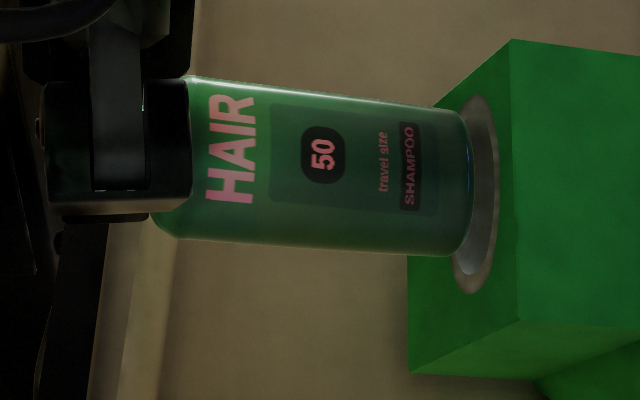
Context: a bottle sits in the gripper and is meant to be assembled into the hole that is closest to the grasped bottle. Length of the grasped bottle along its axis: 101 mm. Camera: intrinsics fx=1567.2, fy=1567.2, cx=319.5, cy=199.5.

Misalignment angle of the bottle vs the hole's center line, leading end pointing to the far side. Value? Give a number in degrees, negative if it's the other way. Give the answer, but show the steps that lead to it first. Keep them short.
If it were straight, the bottle would be seen about 67° from end-on
It's seen about 66° from end-on
Its tail end leans 67 - 66 = 1° to the near side, so its leading end points to the far side
Answer: 1
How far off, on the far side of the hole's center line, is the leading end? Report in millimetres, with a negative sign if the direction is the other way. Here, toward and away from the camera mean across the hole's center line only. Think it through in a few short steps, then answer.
Leading end at (457, 184), hole at (471, 193)
Gap along the axis ≈ 6.3 mm
Pushed straight in, it lands at (479, 186)
Its miss has a component of 6.6 px to the near side
Scale that way ≈ 1.46 px/mm
Offset = 6.6 / 1.46 = 4.5 mm
Answer: -4.5
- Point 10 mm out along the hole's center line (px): (438, 189)
